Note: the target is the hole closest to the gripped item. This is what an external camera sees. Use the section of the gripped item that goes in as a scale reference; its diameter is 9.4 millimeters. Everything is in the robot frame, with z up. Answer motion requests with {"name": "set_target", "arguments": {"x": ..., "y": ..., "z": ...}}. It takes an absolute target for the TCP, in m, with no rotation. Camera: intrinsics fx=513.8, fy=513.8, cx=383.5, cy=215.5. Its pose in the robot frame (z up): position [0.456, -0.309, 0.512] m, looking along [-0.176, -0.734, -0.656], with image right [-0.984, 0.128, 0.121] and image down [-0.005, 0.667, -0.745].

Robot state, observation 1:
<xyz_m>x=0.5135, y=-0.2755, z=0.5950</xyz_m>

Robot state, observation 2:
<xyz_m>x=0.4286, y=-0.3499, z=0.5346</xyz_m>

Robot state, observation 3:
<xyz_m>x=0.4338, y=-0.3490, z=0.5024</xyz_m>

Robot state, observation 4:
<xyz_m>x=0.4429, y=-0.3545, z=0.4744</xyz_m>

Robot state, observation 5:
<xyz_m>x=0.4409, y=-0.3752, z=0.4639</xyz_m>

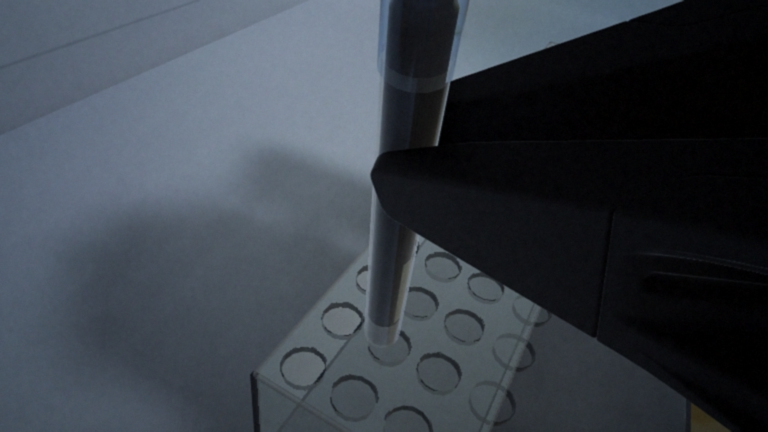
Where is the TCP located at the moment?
x=0.4409, y=-0.3752, z=0.4639
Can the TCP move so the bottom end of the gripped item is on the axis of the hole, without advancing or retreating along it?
{"name": "set_target", "arguments": {"x": 0.4378, "y": -0.3761, "z": 0.4639}}
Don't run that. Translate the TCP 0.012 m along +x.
{"name": "set_target", "arguments": {"x": 0.4529, "y": -0.3752, "z": 0.4639}}
